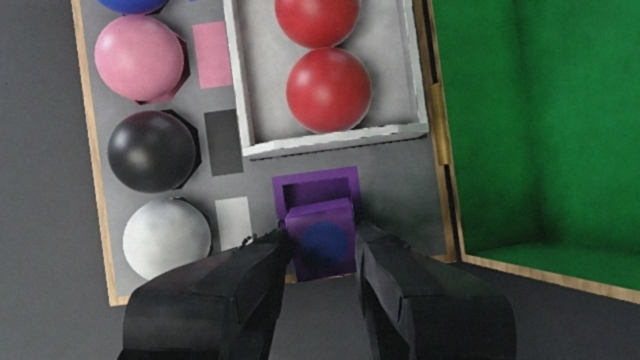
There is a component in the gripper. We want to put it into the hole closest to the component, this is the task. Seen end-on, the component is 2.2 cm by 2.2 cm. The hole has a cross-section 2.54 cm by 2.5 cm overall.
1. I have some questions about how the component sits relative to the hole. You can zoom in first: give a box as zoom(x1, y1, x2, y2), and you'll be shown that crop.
zoom(270, 130, 460, 320)
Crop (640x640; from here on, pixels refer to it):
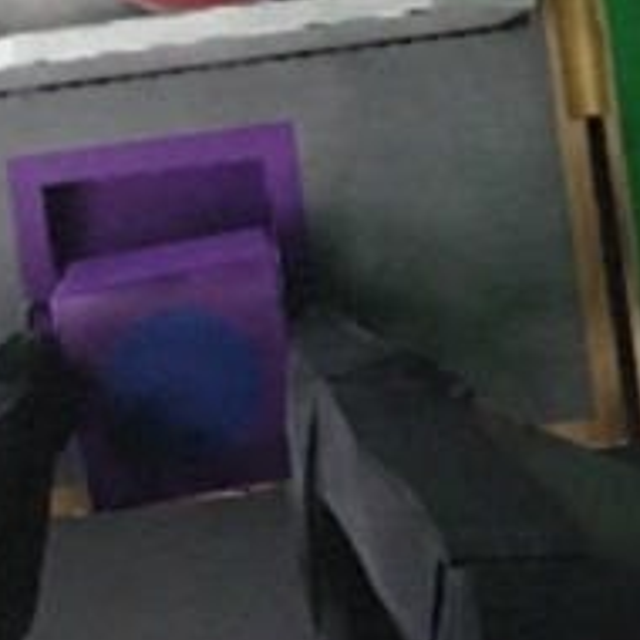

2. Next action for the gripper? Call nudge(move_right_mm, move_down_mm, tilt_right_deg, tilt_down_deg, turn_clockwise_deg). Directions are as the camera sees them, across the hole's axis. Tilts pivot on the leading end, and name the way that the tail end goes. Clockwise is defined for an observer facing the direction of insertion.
nudge(-2.0, -6.3, 0, -5, 4)

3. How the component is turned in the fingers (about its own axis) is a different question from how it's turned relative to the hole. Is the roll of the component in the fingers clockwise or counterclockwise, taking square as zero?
Counterclockwise

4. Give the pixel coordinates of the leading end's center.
[185, 342]

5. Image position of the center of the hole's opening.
[167, 283]

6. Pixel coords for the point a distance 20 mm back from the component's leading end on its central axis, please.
[184, 381]

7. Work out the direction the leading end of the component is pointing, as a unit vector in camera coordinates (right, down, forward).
[0.02, -0.09, 1.00]

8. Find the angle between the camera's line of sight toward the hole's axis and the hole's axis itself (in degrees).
4°

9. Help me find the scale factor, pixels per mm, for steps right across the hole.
9.1

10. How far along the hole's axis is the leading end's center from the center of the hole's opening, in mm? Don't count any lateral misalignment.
Hard to tell from nearly end-on: about 0 to 15 mm. A look from the side would help.

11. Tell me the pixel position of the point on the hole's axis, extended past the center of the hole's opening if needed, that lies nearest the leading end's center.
[167, 284]

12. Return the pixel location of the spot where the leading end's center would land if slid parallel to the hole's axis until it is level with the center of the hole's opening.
[185, 340]

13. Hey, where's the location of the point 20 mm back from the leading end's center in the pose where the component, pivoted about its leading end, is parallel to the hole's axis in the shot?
[184, 362]

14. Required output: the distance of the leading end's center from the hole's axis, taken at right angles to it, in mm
7 mm

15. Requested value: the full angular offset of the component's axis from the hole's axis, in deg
5°
